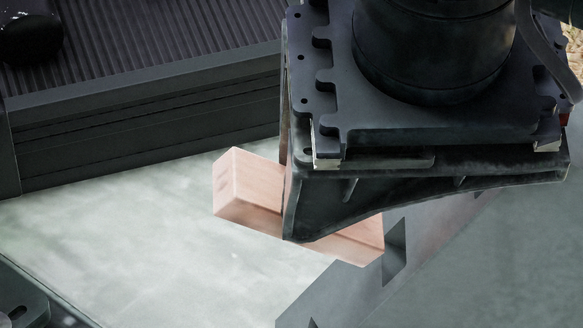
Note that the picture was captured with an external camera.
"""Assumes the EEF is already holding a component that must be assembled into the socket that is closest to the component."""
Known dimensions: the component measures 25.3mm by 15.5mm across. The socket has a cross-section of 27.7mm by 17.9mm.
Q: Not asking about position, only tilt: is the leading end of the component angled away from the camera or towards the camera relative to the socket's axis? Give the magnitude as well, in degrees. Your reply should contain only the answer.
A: away, 8°
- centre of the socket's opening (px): (393,251)
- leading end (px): (372,235)
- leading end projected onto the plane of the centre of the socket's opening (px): (398,246)
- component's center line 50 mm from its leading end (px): (275,199)

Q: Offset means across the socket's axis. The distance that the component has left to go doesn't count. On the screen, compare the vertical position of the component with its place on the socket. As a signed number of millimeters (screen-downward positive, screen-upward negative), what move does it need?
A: +2.9 mm

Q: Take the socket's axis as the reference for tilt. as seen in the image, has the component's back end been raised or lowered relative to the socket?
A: it's been lowered.
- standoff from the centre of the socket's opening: 13.1 mm
